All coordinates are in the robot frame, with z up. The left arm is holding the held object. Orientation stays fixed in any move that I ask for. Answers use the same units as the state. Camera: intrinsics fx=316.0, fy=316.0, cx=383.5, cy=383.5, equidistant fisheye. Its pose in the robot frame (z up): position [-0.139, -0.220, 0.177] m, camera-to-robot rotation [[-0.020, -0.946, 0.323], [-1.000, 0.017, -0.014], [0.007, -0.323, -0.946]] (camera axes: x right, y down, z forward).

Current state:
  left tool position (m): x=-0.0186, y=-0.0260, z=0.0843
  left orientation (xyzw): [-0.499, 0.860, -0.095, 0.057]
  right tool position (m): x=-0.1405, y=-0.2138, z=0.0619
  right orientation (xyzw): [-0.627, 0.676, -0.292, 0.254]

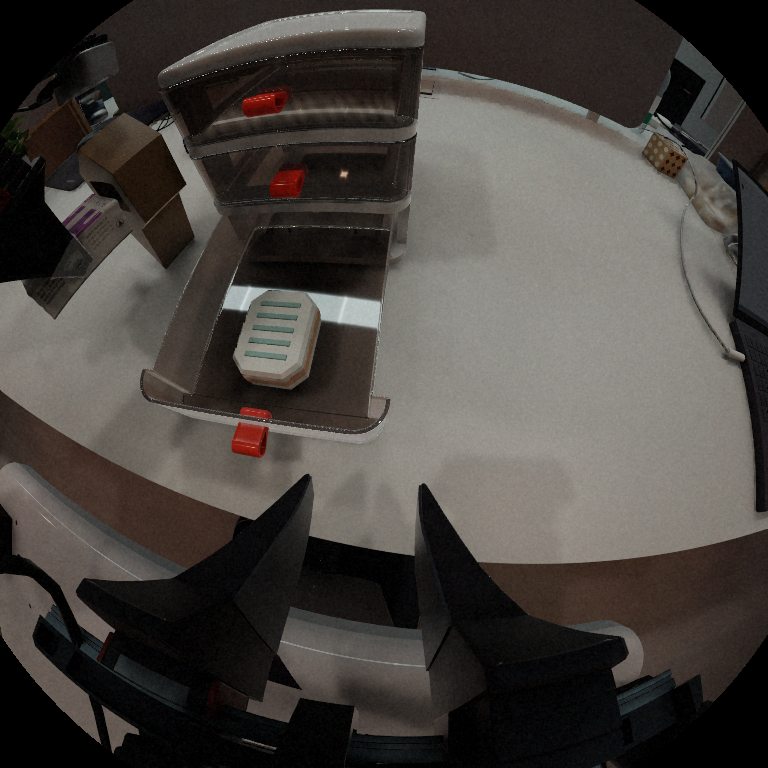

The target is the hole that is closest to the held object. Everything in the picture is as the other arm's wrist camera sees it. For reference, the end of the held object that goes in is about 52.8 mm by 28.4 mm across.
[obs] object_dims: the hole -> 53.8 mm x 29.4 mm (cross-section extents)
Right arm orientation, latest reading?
[-0.627, 0.676, -0.292, 0.254]

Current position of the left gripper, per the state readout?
x=-0.0186, y=-0.0260, z=0.0843

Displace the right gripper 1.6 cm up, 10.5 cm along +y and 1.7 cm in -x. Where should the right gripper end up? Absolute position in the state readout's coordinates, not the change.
x=-0.1575, y=-0.1088, z=0.0779
